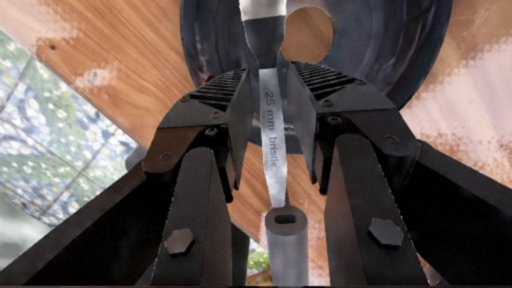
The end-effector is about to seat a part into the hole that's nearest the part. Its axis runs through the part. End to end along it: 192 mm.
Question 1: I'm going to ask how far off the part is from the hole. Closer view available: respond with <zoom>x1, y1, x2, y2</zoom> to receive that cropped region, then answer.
<zoom>230, 140, 350, 260</zoom>
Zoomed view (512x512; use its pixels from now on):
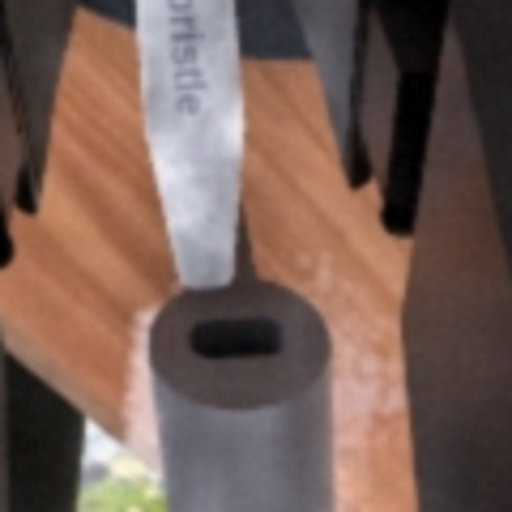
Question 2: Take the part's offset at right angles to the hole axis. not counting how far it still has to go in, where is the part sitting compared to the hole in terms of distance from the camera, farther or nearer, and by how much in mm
farther, 7.1 mm
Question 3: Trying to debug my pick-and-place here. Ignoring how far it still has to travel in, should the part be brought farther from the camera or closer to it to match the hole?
Closer
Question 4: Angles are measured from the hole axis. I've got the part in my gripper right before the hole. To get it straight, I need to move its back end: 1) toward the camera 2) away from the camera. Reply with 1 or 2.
2
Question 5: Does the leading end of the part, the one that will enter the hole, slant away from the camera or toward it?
away
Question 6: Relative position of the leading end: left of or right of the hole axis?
left
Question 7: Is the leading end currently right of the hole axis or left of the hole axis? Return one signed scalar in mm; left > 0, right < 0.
+4.3
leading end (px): (205, 275)
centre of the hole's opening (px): (237, 337)
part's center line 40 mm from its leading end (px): (190, 69)
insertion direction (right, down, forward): [0.12, 0.91, 0.40]
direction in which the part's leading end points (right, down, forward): [0.11, 0.90, 0.43]
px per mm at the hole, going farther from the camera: 4.4
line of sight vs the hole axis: 46 degrees
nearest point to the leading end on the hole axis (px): (234, 302)
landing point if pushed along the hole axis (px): (209, 308)
